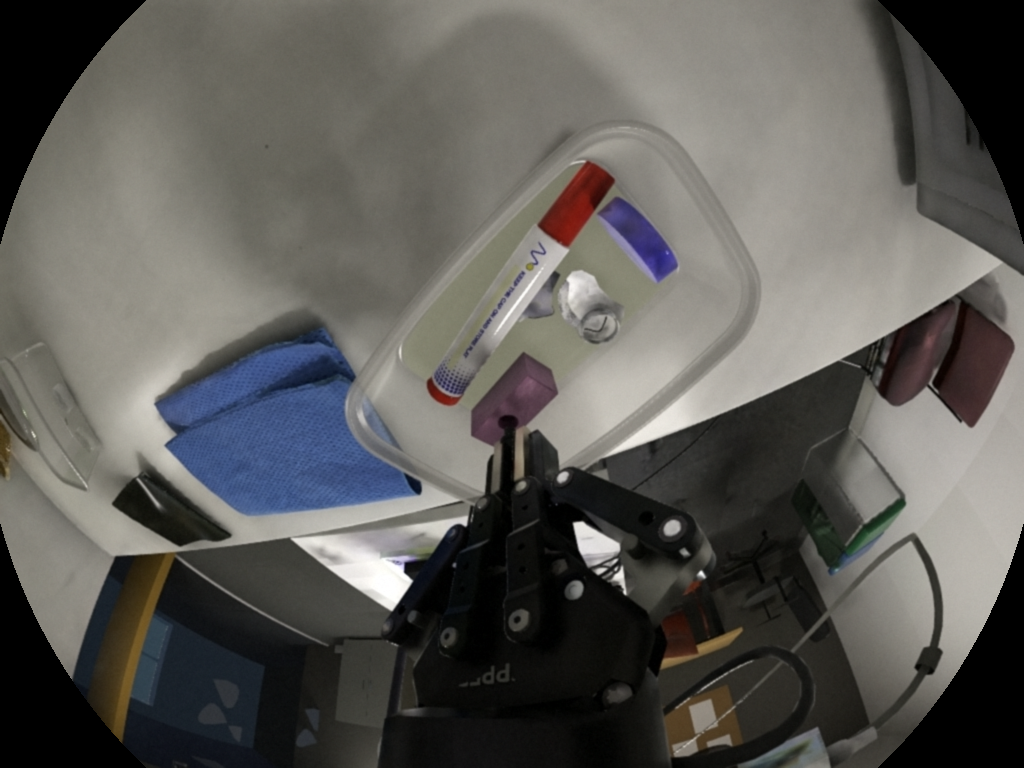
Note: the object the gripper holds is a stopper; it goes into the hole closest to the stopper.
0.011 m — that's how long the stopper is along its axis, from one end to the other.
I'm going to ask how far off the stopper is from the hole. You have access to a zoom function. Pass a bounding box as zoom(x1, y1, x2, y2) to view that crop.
zoom(450, 380, 550, 480)
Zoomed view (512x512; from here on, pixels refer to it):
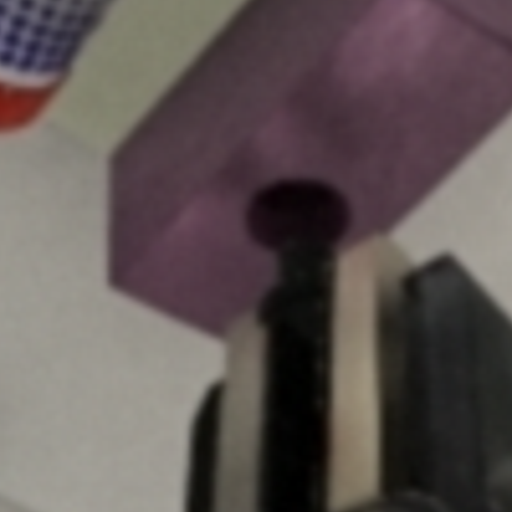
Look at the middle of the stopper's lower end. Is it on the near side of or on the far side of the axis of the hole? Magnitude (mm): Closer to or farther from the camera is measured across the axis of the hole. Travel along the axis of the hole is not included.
Near side, 3.5 mm
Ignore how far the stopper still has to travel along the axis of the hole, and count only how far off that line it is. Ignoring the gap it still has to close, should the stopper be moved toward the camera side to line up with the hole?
No
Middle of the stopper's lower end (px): [305, 258]
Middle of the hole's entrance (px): [297, 218]
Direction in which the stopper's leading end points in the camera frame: [-0.09, -0.54, 0.84]
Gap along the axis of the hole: 9.8 mm
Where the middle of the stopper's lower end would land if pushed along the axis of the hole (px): [298, 192]
